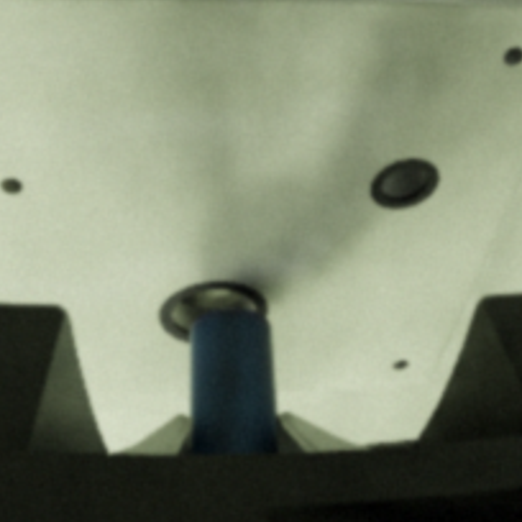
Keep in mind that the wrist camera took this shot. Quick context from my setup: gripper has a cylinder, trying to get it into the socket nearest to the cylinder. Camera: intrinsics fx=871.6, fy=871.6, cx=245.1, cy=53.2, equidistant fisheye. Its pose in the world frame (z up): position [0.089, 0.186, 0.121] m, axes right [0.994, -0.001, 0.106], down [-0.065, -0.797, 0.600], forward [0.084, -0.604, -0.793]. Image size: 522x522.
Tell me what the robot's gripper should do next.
Swing the cylinder's tail end 4° right, pivoting on its leading end. Shift the cylinder 3.1 mm left and 3.4 mm farther from the camera. Then guide it straight in.
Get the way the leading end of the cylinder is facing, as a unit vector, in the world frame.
[0.07, 0.00, -1.00]
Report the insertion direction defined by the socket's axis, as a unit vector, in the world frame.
[0.00, 0.00, -1.00]
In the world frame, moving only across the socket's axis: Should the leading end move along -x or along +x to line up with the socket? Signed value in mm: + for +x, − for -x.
-3.0
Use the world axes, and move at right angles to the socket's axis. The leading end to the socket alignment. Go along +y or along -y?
-y
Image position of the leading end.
(231, 329)
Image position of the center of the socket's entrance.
(213, 314)
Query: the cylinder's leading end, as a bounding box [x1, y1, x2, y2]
[190, 305, 271, 351]
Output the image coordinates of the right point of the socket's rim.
(255, 310)
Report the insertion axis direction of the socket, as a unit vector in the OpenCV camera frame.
[-0.11, -0.60, 0.79]
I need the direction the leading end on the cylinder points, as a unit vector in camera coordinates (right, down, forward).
[-0.03, -0.60, 0.80]
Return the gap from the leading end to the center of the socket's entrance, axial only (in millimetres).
6.5 mm
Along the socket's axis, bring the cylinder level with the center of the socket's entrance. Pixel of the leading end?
(228, 303)
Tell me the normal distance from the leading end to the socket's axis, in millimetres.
4.6 mm
